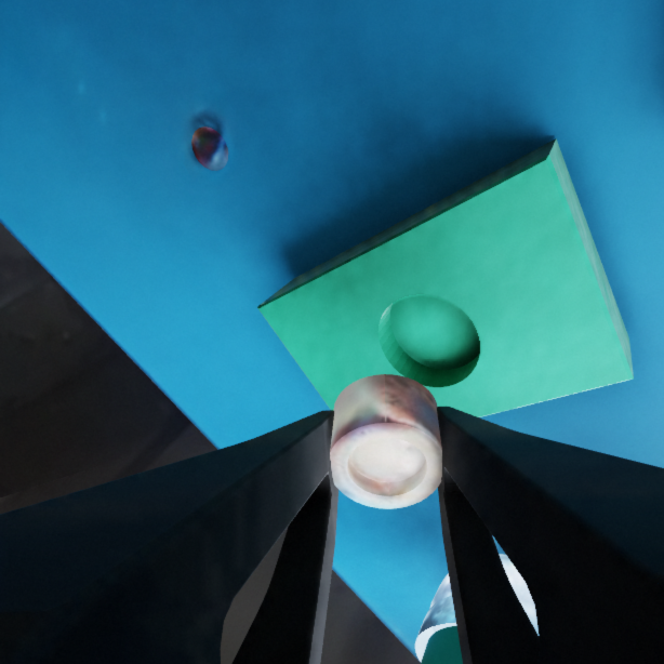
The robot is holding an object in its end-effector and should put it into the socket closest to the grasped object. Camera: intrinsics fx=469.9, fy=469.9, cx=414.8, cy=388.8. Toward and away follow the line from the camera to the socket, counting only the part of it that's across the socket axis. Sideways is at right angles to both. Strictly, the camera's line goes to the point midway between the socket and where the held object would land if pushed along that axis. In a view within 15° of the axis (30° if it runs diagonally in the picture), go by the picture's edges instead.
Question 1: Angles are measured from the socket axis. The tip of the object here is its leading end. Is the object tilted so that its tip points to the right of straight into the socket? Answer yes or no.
no

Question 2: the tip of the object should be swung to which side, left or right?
right
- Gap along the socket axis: 30 mm
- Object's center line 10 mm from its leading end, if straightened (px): (368, 446)

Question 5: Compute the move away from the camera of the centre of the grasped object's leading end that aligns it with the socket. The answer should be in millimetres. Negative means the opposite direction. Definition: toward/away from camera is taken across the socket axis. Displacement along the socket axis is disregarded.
0
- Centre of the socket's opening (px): (427, 343)
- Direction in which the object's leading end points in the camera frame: [-0.05, -0.61, 0.79]
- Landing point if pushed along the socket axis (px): (426, 344)
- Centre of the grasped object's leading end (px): (386, 415)
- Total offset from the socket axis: 0 mm
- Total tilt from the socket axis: 20.3 degrees
